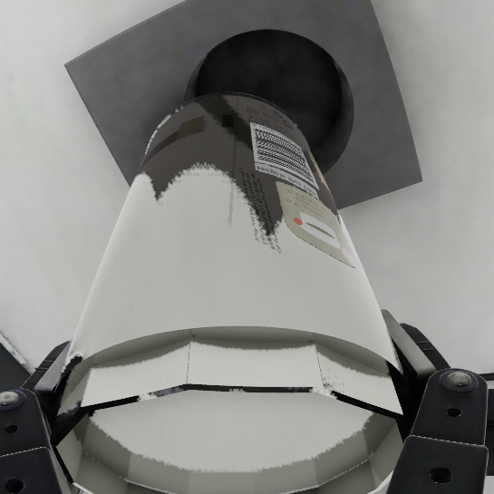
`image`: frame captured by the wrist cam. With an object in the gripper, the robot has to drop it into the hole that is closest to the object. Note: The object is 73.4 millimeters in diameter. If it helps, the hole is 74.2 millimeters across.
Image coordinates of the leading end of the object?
[228, 174]

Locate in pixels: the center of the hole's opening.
[268, 115]

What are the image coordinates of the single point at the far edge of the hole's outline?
[256, 192]

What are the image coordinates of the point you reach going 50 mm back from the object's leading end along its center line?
[229, 240]

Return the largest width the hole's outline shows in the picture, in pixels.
171 px

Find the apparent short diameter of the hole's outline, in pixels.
163 px

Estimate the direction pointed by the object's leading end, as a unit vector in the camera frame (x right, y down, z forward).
[0.01, -0.50, 0.87]

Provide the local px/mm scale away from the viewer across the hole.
2.2

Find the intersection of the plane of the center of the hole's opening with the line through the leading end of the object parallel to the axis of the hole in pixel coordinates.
[230, 166]

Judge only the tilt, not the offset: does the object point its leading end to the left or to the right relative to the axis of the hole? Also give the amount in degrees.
left, 5.9 degrees

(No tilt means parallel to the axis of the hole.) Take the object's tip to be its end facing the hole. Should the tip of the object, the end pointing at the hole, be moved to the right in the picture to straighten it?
Yes

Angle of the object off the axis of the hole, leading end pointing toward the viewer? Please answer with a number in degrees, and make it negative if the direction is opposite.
0.9

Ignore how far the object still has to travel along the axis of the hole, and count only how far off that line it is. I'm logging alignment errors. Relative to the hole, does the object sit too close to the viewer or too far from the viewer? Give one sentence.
It sits too far from the viewer.

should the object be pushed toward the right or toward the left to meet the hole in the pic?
toward the right

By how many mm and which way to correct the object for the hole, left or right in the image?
13.7 mm right
